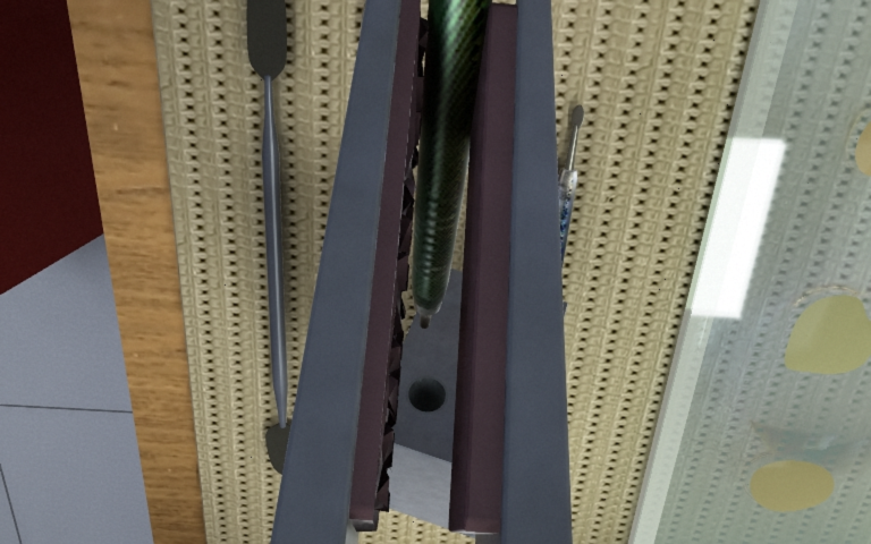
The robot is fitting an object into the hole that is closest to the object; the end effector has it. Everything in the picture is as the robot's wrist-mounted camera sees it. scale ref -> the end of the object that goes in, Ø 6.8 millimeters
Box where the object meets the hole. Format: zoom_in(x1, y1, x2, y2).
zoom_in(290, 190, 530, 430)
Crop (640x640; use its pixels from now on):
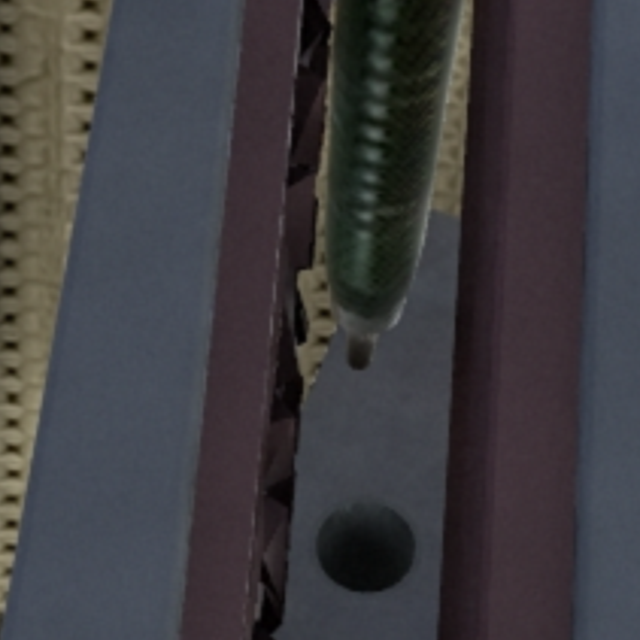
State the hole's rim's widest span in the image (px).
100 px
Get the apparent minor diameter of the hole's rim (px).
91 px
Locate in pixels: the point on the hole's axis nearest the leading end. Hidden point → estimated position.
[381, 340]
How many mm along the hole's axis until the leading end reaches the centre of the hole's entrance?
34.0 mm
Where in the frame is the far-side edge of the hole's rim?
[368, 501]
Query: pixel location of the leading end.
[358, 362]
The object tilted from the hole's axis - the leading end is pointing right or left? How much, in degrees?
left, 1°
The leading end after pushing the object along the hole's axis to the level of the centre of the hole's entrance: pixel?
[346, 567]
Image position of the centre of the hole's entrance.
[365, 546]
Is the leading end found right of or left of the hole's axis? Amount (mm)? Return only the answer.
left, 1.5 mm
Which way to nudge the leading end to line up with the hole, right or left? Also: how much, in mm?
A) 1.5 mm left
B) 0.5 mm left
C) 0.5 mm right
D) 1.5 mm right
D
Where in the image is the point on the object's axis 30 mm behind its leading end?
[384, 104]
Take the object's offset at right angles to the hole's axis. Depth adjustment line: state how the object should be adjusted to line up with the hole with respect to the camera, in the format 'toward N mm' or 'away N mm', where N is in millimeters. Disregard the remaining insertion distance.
away 2.0 mm
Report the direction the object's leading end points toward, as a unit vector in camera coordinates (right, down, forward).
[-0.06, 0.57, 0.82]
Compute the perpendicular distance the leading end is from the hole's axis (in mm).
2.6 mm
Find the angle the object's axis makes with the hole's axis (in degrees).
1°
